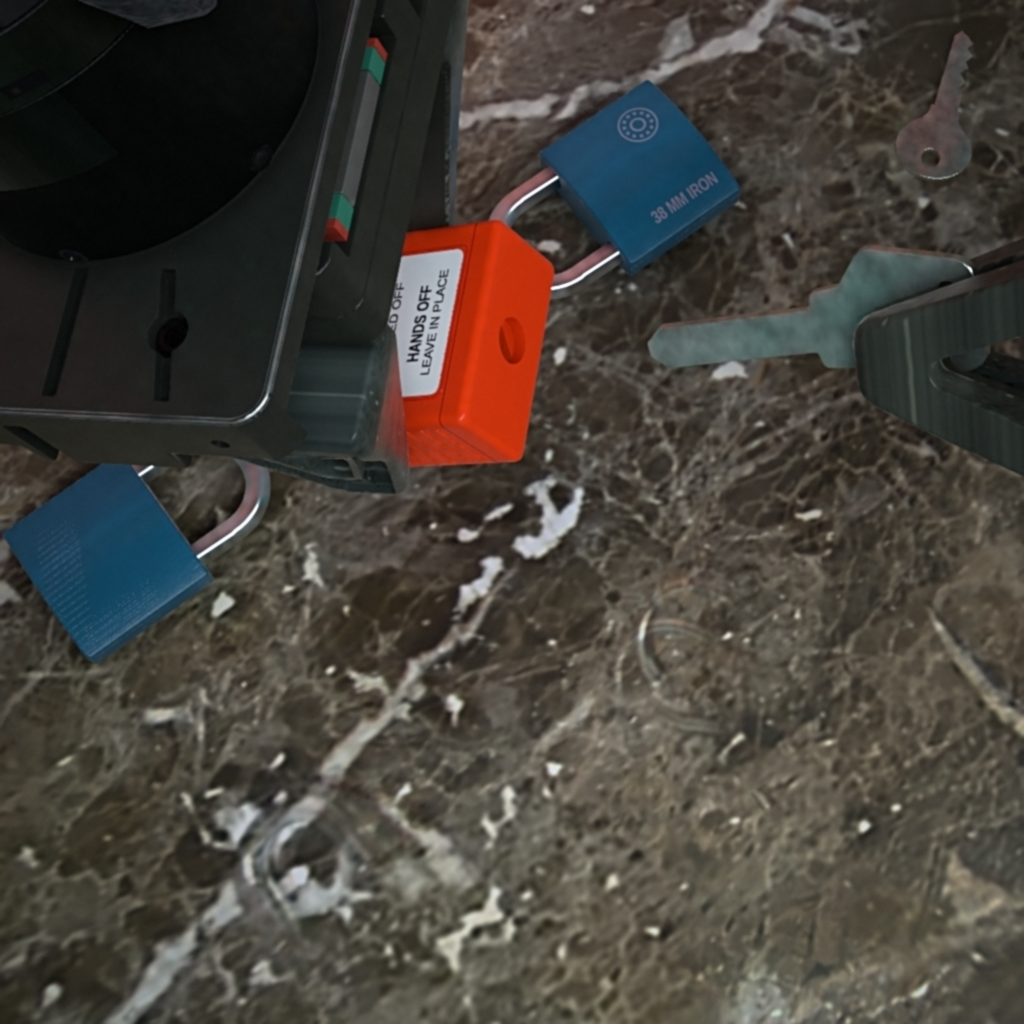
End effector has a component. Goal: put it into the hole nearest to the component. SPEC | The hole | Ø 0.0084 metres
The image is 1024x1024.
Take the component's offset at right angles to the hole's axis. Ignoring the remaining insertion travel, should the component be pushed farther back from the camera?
Yes.
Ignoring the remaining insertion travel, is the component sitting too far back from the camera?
No.
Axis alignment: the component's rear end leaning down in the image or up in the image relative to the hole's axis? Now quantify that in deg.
Up, 1.3°
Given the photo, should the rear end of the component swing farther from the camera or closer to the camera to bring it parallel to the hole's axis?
Closer
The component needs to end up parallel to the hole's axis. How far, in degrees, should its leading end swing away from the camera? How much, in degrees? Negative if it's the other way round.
+3.1
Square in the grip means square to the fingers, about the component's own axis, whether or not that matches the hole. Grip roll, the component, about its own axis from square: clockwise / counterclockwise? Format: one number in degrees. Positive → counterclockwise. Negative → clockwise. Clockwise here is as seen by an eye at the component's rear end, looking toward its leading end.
-3.1
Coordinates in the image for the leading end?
(651, 347)
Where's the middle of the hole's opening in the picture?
(512, 340)
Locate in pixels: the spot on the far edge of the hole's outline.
(525, 339)
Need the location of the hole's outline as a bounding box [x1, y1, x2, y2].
[499, 316, 525, 364]
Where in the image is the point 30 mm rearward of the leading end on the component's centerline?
(821, 327)
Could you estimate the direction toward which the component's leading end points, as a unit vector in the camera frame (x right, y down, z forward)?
[-0.86, 0.06, 0.51]
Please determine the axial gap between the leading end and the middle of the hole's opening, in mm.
28.6 mm
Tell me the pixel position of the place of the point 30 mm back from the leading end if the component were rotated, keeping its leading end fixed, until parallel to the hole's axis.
(818, 332)
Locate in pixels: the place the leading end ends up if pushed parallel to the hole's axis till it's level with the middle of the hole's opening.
(508, 360)
